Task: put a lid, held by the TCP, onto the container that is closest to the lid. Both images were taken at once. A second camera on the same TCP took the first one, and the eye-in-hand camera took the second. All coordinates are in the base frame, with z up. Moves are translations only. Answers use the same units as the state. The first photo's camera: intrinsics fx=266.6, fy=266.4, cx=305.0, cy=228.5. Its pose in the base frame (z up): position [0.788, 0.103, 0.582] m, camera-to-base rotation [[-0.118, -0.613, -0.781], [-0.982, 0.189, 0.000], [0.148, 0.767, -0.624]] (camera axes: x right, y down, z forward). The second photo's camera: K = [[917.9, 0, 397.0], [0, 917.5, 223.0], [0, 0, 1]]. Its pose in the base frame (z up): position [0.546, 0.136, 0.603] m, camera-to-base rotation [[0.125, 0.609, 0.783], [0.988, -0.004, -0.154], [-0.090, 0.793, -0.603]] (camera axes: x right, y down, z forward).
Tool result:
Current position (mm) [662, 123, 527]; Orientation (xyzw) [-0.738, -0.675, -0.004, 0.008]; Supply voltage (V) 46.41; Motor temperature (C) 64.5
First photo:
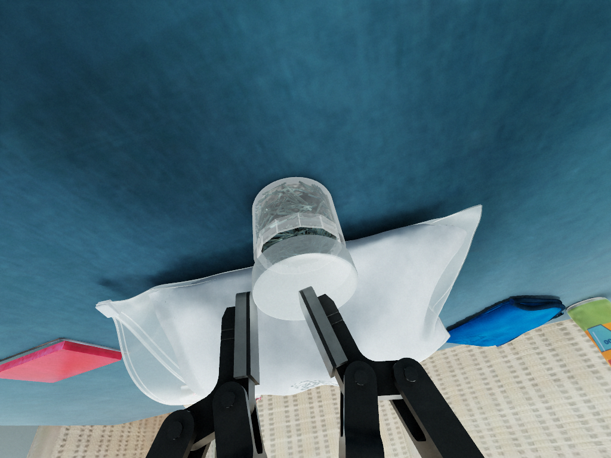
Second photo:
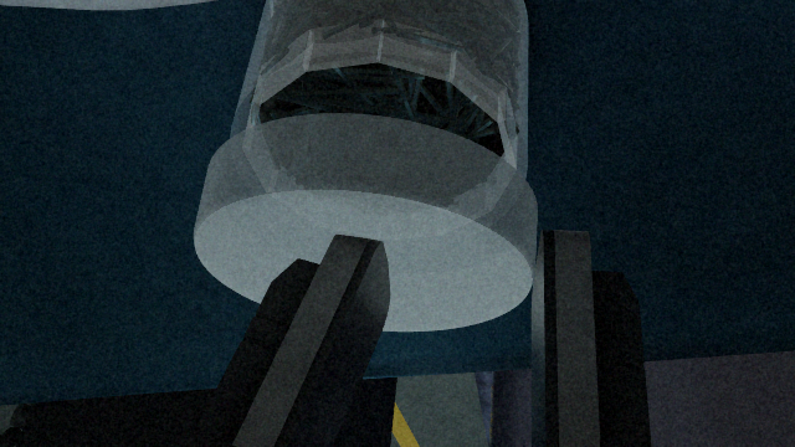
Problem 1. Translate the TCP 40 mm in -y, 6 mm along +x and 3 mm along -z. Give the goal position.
[668, 83, 524]
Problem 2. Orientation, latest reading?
[-0.738, -0.675, -0.004, 0.008]
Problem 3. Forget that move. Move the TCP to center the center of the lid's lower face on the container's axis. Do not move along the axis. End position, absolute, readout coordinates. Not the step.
[664, 123, 527]
